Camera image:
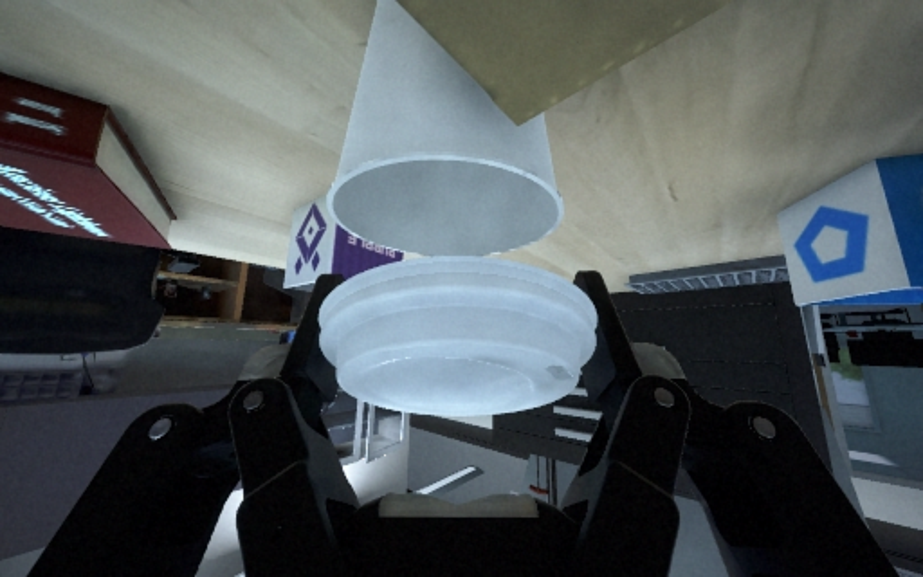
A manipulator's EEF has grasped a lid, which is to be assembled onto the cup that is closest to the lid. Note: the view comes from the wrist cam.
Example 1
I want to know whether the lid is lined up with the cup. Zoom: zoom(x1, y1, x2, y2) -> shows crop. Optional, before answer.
zoom(100, 17, 660, 577)
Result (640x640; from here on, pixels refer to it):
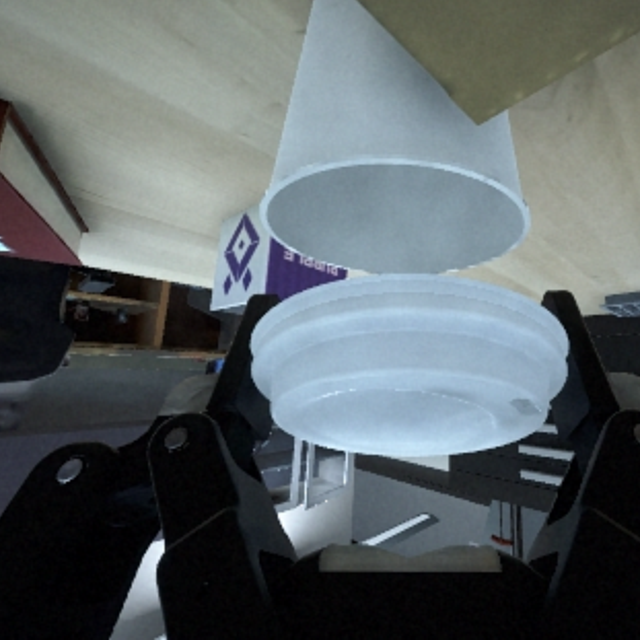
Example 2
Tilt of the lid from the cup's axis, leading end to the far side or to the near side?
Far side
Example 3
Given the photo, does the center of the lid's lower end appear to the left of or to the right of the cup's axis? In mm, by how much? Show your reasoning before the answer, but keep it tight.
Leading end at (410, 371), cup at (397, 238)
Gap along the axis ≈ 39.6 mm
Pushed straight on, it lands at (412, 238)
Its miss has a component of 15.0 px right
Scale that way ≈ 3.3 px/mm
Offset = 15.0 / 3.3 = 4.5 mm
So: Right, 4.5 mm
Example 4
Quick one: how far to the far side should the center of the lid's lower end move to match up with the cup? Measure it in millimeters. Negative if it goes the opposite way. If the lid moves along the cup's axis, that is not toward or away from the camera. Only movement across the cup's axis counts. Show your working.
Leading end at (410, 371), cup at (397, 238)
Gap along the axis ≈ 39.6 mm
Pushed straight on, it lands at (412, 238)
Its miss has a component of 0.4 px to the near side
Scale that way ≈ 1.32 px/mm
Offset = 0.4 / 1.32 = 0.3 mm
So: +0.3
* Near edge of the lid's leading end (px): (416, 272)
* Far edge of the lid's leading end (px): (407, 417)
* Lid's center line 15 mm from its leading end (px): (409, 425)
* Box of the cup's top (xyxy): [259, 158, 530, 275]
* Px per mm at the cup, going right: 3.3
